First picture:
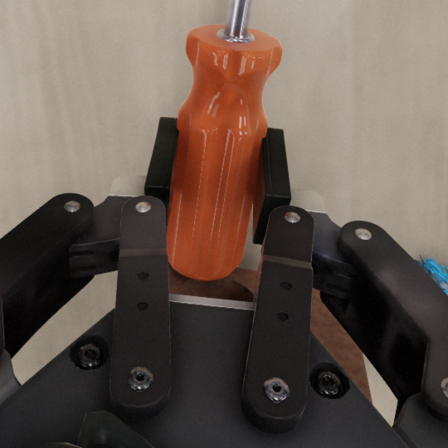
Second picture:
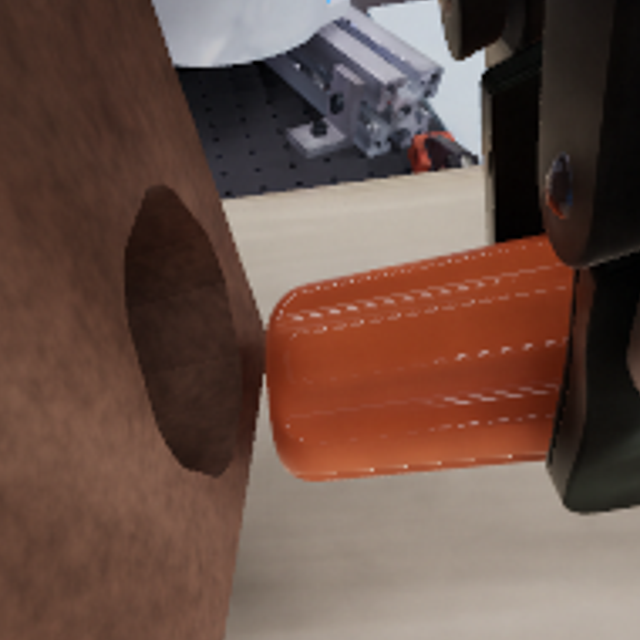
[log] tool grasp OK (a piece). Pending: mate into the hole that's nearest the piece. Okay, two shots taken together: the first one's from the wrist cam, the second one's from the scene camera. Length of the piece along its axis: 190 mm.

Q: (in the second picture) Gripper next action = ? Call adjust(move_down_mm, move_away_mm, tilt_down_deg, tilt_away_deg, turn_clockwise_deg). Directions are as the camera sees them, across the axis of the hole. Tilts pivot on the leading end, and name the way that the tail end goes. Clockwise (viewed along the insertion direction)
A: adjust(-8.8, -18.8, -2, -9, 0)
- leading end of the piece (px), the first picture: (200, 261)
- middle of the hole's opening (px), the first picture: (219, 313)
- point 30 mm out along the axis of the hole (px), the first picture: (240, 253)
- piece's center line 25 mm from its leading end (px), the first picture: (209, 204)
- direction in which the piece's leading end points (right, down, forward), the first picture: [-0.10, 0.88, 0.46]
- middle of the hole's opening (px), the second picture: (196, 342)
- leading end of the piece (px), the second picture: (272, 393)
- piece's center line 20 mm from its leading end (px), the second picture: (413, 373)
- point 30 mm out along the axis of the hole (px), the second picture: (470, 277)
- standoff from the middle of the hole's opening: 3.9 mm
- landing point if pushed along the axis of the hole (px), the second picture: (248, 398)
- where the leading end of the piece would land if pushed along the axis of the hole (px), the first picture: (198, 268)
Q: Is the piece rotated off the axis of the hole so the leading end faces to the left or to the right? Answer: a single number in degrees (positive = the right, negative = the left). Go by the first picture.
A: 7
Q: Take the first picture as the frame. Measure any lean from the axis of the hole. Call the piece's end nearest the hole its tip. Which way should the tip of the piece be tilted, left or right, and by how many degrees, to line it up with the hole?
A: Left, 7 degrees
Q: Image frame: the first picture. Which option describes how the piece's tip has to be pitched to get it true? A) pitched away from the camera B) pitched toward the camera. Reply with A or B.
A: A
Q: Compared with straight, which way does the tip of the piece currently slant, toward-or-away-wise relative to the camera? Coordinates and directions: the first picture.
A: Toward the camera
